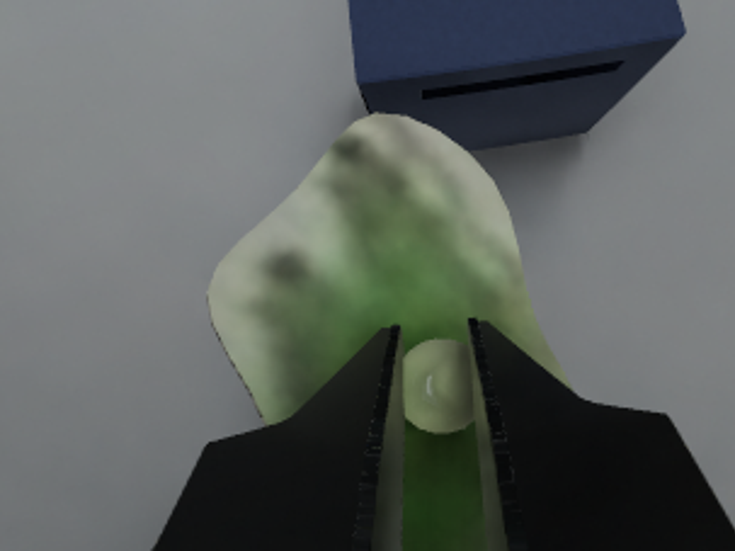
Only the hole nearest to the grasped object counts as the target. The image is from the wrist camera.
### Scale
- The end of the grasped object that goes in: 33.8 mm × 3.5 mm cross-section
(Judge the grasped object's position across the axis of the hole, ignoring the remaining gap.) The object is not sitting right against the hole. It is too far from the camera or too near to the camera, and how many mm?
Too near to the camera, by 18.0 mm.
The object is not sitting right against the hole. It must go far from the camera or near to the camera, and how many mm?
Far from the camera, by 18.0 mm.
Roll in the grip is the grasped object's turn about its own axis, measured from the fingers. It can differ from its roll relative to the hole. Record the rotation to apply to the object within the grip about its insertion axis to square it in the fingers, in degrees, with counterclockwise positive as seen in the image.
+24°
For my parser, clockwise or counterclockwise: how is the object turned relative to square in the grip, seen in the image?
clockwise
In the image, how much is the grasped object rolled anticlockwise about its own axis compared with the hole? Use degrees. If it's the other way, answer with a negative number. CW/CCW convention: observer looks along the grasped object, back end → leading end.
-24
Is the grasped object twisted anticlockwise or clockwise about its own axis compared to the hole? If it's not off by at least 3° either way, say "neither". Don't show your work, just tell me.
Clockwise
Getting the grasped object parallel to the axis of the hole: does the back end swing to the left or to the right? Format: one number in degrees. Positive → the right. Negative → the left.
-1
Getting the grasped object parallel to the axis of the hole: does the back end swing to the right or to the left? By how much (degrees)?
1° left
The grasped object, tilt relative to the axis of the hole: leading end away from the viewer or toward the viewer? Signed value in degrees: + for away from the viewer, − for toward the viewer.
12
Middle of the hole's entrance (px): (523, 80)
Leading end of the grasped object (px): (387, 118)
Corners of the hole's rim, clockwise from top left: (420, 90), (626, 59), (617, 70), (421, 100)
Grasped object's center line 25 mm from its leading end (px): (404, 282)
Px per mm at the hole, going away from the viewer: 1.5
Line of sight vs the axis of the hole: 76°
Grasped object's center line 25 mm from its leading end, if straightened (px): (406, 286)
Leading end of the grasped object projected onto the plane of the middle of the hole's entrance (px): (381, 73)
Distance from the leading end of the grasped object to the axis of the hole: 29.0 mm
